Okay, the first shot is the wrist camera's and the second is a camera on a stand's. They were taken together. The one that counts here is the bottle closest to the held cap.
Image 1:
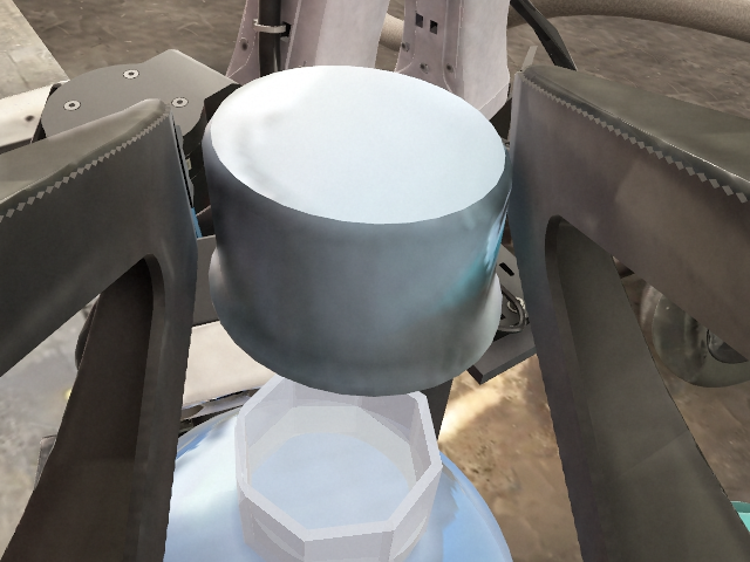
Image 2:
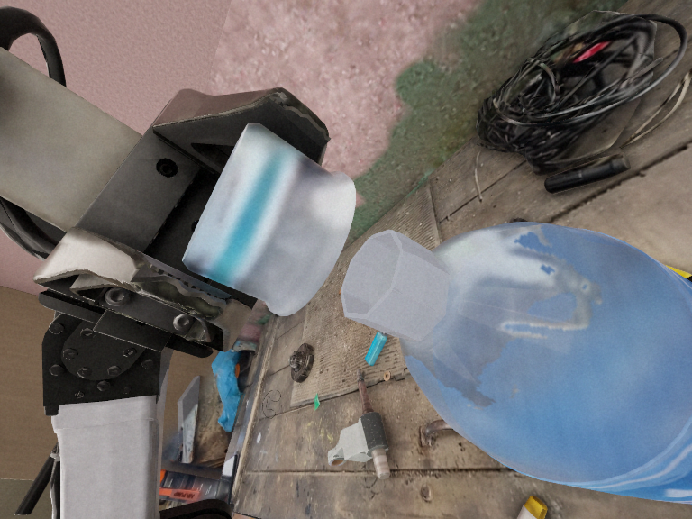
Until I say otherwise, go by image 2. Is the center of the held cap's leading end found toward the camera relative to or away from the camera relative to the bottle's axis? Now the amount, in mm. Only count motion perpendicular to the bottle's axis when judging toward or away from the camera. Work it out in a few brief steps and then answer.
Image 2: leading end at (307, 243), bottle at (367, 273)
Image 1: leading end at (356, 285), bottle at (338, 439)
Let g be the gap along the axis, d the offset away from image 2's camera, and s the offset downward in image 2
s ≈ -0.3 mm
In image 2 it looks 15.0 mm out along the axis: 0.86 g + 0.51 d = 15.0
In image 1 it looks 17.9 mm out along the axis: 0.52 g - 0.85 d - 0.12 s = 17.9
Solving: g = 21.9 mm, d = -7.6 mm
=> Toward, 7.6 mm
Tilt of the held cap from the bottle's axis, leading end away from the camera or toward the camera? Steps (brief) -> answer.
If it were straight, the held cap would be seen about 73° from end-on
It's seen about 69° from end-on
Its back end leans 73 - 69 = 4° toward the camera, so its leading end points away from the camera
=> Away
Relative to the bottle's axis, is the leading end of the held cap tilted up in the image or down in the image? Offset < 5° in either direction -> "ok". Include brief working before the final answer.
Leading end at (307, 243)
20 mm back along its center line: (218, 200)
If it were straight, that would be at (219, 199)
The difference has a component of 0.9 px down in the image
At about 5.17 px/mm, that's 0.9 / 5.17 = 0.2 mm
Its back end leans asin(0.2 / 20) = 1° that way, so its leading end points up in the image
=> ok
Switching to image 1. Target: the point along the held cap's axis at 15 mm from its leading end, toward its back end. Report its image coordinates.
(367, 181)
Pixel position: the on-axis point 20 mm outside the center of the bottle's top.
(345, 346)
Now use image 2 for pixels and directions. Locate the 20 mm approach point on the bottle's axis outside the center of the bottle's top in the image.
(305, 243)
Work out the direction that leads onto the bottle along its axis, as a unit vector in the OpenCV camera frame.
[0.81, 0.40, 0.43]
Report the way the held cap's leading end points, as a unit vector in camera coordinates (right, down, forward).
[0.79, 0.38, 0.49]
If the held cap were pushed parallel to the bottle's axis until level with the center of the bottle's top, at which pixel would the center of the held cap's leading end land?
(381, 279)
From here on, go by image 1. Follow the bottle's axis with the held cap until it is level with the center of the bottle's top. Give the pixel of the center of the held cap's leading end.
(347, 392)
